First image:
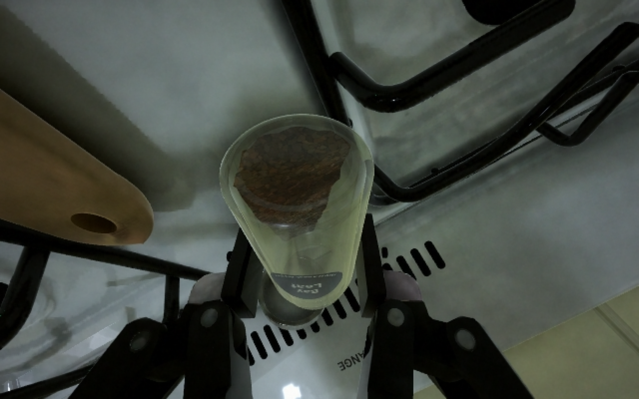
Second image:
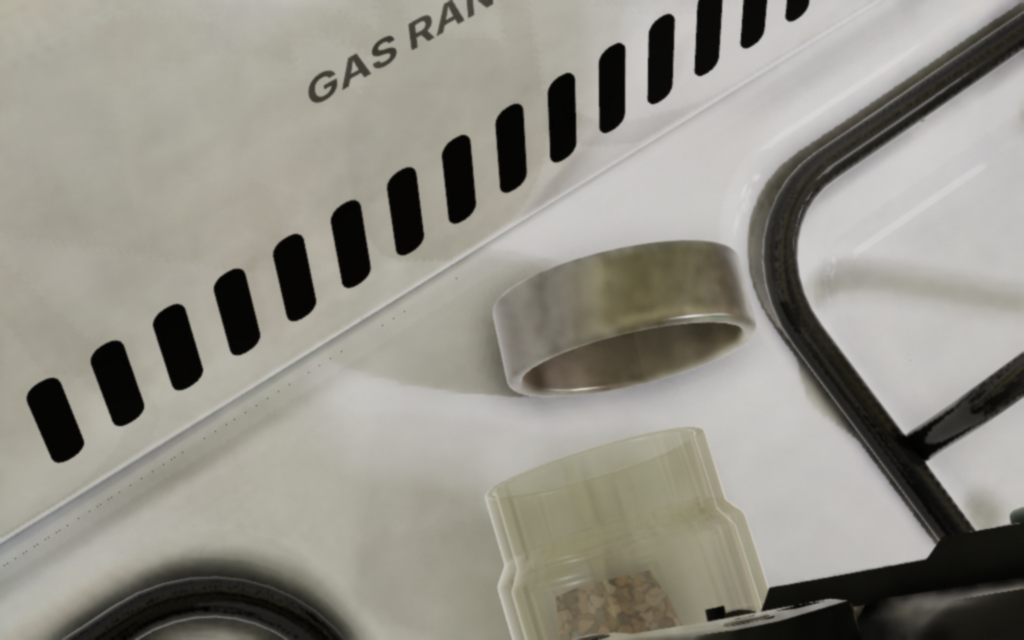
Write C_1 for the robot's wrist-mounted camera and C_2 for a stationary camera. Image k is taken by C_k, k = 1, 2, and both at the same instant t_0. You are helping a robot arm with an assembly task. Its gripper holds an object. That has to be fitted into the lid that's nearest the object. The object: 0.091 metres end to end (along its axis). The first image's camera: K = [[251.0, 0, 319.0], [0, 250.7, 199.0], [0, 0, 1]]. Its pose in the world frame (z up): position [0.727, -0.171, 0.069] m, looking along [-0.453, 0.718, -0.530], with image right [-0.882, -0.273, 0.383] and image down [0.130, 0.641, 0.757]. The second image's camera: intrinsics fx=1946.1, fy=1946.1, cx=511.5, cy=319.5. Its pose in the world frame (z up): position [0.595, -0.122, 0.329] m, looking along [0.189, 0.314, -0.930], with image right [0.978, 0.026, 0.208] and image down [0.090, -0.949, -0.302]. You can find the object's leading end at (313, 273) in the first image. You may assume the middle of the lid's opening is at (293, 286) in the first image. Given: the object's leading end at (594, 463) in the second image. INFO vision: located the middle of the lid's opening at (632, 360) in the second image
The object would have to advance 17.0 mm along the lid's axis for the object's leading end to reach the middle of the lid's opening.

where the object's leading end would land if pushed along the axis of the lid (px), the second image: (572, 365)
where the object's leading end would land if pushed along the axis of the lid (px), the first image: (312, 283)
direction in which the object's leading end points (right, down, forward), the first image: [0.04, 0.58, 0.81]
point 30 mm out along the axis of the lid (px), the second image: (672, 530)
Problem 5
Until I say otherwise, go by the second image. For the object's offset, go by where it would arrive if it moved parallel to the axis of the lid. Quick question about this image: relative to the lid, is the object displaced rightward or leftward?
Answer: It's displaced leftward.
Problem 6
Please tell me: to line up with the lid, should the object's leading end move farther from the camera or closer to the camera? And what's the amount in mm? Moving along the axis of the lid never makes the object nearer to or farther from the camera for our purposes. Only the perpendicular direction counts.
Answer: farther, 6.0 mm
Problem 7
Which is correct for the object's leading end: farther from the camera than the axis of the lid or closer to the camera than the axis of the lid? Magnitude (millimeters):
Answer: closer, 6.0 mm
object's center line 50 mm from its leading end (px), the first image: (306, 231)
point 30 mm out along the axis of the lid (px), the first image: (291, 268)
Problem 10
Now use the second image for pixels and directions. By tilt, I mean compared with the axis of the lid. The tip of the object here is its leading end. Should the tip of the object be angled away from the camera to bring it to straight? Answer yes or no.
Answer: yes
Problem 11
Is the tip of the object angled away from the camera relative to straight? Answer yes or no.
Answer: no
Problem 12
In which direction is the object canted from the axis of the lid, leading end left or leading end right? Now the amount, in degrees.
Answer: left, 4.4°
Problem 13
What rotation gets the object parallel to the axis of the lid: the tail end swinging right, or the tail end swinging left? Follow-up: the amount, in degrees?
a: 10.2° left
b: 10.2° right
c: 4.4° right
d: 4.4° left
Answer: d
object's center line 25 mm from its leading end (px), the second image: (639, 608)
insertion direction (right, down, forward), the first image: [-0.05, 0.60, 0.80]
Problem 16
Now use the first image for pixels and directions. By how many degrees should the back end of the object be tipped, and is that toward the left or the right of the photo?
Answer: 5.0°, toward the right.
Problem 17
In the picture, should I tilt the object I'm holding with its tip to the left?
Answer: Yes
